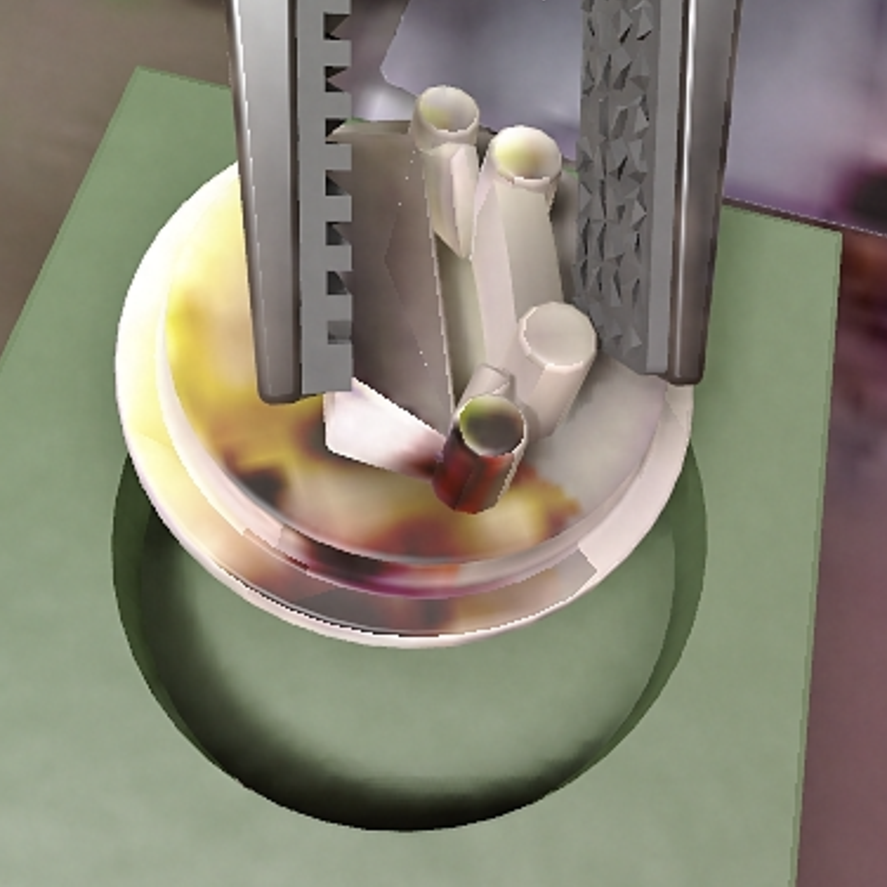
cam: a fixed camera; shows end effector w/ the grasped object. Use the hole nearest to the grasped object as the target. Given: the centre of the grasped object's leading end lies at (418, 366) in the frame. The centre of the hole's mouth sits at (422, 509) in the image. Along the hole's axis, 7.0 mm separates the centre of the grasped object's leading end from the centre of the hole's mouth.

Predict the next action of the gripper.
Swing the grasped object's top 5 degrees left and 3 degrees closer to the camera, pivoting on its lower end. Shift the grasped object 2.0 mm right and 15.6 mm closer to the camera. Then slide it straight in.
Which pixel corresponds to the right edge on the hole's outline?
(707, 527)
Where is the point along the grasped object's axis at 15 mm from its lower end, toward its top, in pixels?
(435, 306)
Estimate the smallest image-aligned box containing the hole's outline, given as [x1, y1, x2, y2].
[112, 254, 706, 832]
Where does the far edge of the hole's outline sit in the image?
(443, 255)
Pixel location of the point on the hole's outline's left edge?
(117, 489)
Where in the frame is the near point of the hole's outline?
(395, 832)
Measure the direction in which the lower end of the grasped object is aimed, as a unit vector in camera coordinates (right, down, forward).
[-0.24, 0.47, 0.85]
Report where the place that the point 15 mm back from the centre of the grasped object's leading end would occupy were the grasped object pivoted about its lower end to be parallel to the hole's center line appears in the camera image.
(422, 311)
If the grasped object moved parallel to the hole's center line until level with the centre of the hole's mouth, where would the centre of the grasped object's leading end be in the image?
(416, 388)
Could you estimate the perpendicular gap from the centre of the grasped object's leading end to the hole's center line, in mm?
15.8
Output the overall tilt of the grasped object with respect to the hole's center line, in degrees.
6
